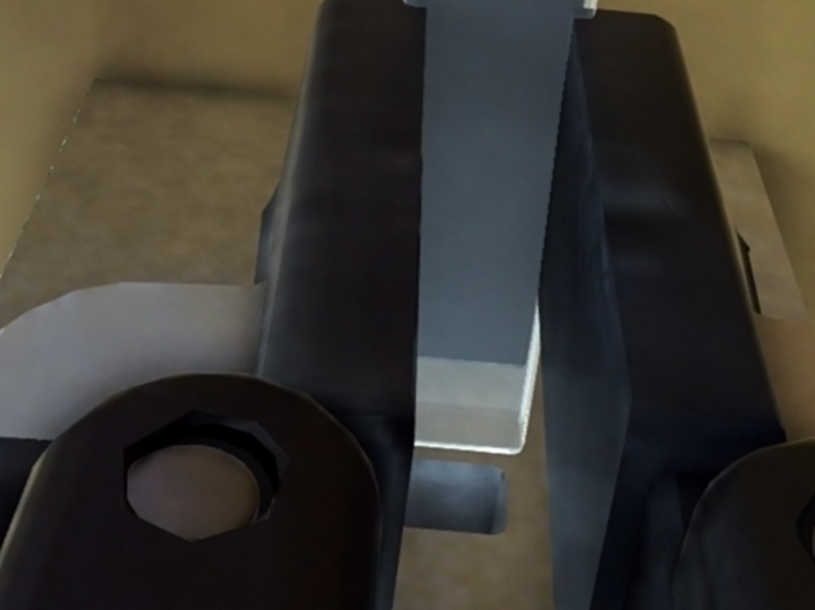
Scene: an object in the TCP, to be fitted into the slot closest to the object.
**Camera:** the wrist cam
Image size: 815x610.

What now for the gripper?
Shift the object 1.6 mm to the left and 4.0 mm further from the camera. Then push it straight in.
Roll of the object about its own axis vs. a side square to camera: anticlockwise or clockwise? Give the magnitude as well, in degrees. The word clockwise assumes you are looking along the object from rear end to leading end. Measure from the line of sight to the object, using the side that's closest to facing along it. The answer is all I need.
4° anticlockwise
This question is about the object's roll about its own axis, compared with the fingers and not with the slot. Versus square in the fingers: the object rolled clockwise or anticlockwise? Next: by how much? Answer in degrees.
1° clockwise
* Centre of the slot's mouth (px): (415, 492)
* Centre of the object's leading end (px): (444, 432)
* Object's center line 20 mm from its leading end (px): (472, 211)
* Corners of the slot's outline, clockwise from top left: (327, 450), (505, 466), (508, 536), (319, 519)
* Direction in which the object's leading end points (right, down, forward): [-0.08, 0.87, 0.48]
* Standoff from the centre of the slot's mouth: 11.0 mm
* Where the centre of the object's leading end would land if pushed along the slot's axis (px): (429, 534)
